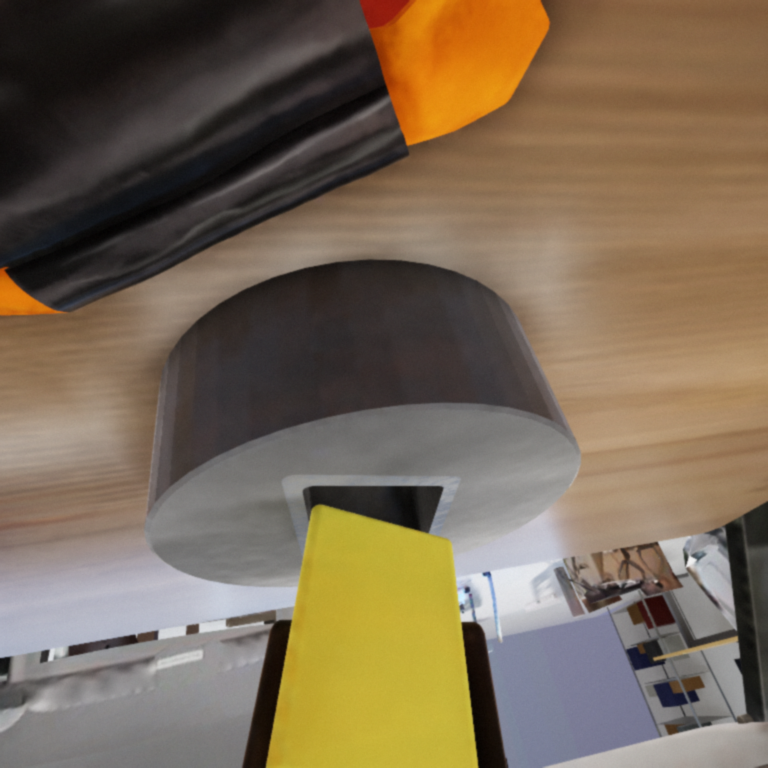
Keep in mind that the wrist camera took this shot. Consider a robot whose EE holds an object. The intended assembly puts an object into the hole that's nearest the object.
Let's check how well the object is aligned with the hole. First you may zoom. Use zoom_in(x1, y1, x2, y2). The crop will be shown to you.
zoom_in(160, 378, 550, 768)
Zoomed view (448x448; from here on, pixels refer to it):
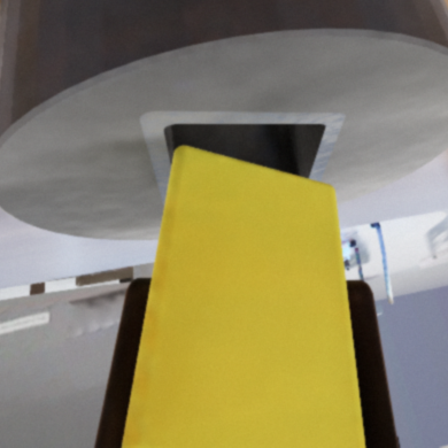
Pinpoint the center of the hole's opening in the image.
[247, 167]
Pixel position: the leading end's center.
[255, 234]
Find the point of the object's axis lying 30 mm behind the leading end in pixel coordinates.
[252, 429]
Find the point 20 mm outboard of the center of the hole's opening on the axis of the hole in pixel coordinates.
[266, 277]
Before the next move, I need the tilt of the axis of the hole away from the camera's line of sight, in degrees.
71°
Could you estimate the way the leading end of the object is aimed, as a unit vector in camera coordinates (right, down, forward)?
[0.02, -0.57, 0.82]
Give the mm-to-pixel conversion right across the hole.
5.1
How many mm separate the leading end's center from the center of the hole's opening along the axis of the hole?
13 mm
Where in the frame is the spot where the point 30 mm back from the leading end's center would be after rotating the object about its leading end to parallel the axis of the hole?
[291, 437]
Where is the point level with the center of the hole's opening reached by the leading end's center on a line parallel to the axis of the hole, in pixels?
[244, 168]
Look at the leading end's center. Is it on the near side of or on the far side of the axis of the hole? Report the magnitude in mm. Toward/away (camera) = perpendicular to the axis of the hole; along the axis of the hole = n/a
0 mm
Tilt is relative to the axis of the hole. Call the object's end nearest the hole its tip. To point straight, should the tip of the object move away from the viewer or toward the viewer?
toward
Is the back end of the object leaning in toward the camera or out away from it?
toward
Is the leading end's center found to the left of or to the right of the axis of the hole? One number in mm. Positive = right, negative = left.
-1
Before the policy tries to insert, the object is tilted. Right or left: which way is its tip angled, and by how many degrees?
Right, 10 degrees
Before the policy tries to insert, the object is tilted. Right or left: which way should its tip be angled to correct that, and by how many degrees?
Left, 10 degrees
